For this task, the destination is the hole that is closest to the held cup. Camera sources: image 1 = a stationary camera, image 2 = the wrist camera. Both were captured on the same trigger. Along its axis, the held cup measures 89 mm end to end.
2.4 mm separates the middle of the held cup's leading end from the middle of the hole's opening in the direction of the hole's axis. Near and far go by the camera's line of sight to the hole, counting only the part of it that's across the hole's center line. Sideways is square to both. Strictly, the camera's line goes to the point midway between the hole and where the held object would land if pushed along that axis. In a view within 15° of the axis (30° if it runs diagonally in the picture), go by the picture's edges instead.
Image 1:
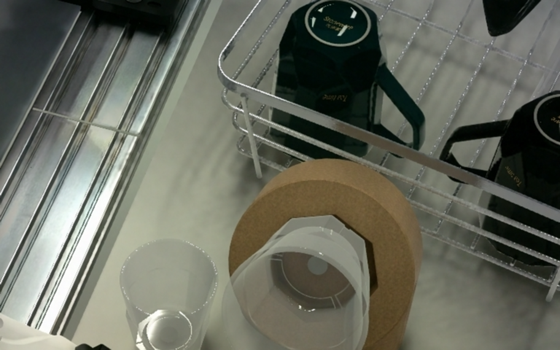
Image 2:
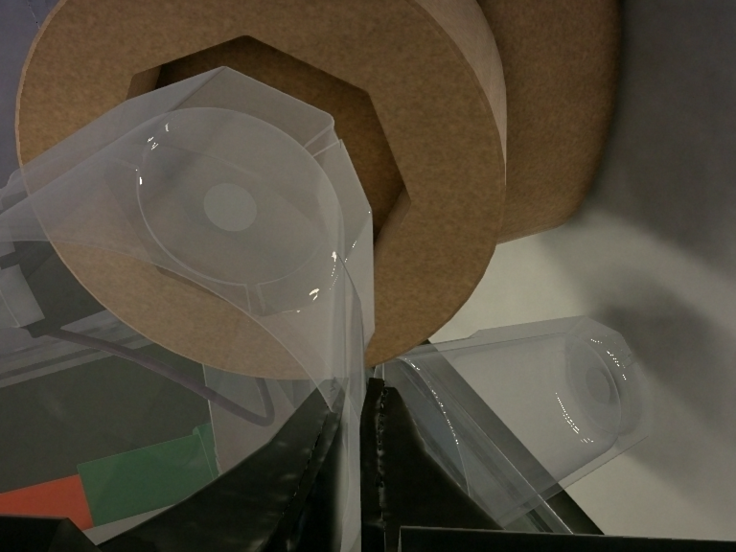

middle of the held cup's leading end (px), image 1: (318, 263)
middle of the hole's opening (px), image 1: (320, 269)
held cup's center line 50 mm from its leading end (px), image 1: (305, 292)
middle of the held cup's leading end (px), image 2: (234, 200)
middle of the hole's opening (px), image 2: (254, 189)
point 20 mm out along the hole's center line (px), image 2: (233, 232)
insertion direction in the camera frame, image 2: [0.13, -0.55, 0.83]
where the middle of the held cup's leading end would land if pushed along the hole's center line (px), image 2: (236, 195)
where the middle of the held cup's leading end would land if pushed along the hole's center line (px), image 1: (319, 261)
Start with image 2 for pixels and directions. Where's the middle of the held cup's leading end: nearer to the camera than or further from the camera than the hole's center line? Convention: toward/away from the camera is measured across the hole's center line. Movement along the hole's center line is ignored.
further
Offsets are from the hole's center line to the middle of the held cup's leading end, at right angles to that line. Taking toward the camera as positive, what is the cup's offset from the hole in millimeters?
-3.9 mm
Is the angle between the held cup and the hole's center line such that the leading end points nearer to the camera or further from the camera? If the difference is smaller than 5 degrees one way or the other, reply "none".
none
